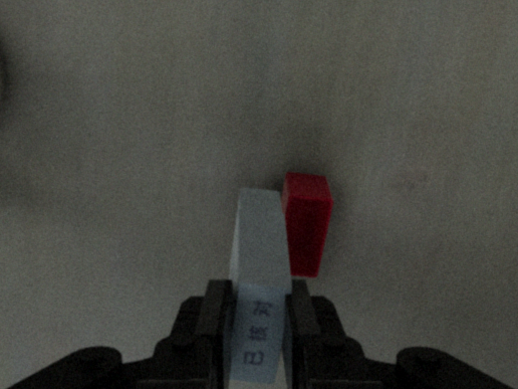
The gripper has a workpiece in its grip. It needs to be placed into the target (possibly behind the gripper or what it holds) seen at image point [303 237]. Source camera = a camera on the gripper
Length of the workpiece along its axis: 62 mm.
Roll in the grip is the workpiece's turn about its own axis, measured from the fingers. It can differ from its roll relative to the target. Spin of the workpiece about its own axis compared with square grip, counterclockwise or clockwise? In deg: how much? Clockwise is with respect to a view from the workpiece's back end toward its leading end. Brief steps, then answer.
Across its leading end, its midline runs from (235, 226) to (273, 231)
Square in the fingers, that would run from (234, 229) to (273, 228)
So it's rolled about 8° clockwise
Final answer: clockwise, 8°
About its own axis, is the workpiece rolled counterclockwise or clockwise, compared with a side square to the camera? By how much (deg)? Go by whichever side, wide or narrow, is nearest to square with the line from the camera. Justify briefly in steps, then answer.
Across its leading end, its midline runs from (235, 226) to (273, 231)
Square to the camera, that would run from (234, 229) to (273, 228)
So it's rolled about 9° clockwise
Final answer: clockwise, 9°
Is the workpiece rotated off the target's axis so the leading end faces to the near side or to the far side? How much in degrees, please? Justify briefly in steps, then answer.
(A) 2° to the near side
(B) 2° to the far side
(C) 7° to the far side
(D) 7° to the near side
Leading end at (254, 229)
50 mm back along its center line: (256, 309)
If it were straight, that would be at (254, 314)
The difference has a component of 5.3 px to the near side
At about 2.67 px/mm, that's 5.3 / 2.67 = 2.0 mm
Its back end leans asin(2.0 / 50) = 2° that way, so its leading end points to the far side
Final answer: B
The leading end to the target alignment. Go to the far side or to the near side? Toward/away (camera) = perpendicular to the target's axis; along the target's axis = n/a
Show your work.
Leading end at (254, 229), target at (303, 237)
Gap along the axis ≈ 3.0 mm
Pushed straight in, it lands at (254, 225)
Its miss has a component of 16.6 px to the near side
Scale that way ≈ 2.18 px/mm
Offset = 16.6 / 2.18 = 7.6 mm
Final answer: far side
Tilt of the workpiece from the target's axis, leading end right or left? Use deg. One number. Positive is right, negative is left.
-1
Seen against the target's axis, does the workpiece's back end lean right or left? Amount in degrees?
right, 1°
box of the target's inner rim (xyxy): [277, 196, 331, 276]
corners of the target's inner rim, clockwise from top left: (291, 196), (331, 201), (315, 276), (277, 272)
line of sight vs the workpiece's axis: 29°
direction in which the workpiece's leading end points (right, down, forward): [0.01, -0.37, 0.93]
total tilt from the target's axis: 2°
